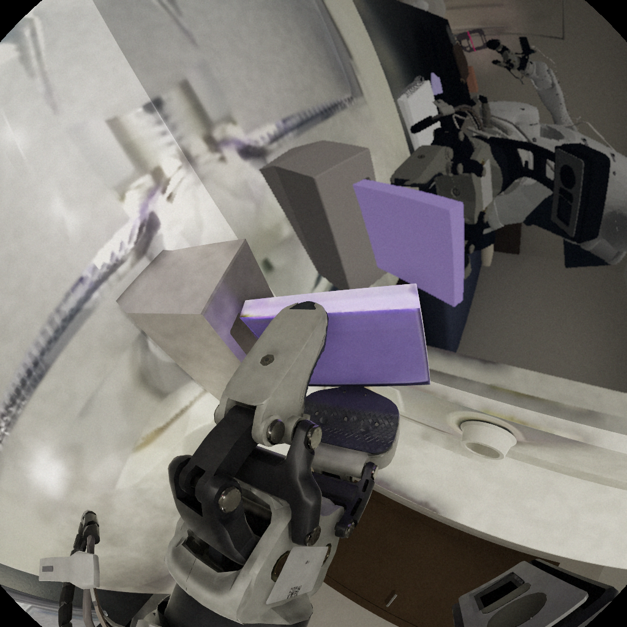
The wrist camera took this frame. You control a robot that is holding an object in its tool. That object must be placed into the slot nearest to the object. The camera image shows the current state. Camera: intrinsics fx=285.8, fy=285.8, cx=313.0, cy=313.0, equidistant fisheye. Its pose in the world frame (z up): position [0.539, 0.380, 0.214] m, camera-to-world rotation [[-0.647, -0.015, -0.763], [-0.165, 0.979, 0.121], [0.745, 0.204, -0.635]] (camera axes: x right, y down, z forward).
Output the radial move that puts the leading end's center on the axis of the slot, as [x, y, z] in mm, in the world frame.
[2.8, 7.6, 2.6]
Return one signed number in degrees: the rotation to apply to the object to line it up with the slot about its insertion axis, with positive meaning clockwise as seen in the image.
2.2
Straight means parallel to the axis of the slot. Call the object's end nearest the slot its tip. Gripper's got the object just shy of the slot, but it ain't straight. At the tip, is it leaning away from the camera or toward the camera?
Away
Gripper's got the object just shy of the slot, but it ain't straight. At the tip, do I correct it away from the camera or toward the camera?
Toward
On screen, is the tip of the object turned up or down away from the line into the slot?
down
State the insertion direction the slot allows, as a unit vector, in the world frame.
[0.36, 0.19, -0.92]
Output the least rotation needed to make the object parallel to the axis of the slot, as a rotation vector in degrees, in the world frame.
[-5, -5, -3]
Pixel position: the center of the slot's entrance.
(264, 363)
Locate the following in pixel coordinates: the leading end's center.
(278, 349)
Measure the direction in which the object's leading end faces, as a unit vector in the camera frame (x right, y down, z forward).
[-0.90, 0.08, 0.43]
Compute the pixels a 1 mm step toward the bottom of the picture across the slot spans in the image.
1.8
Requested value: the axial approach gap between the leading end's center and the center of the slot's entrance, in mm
7
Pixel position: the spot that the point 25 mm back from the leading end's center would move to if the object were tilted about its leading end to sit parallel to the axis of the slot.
(321, 352)
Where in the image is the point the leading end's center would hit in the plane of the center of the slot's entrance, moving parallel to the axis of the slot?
(266, 349)
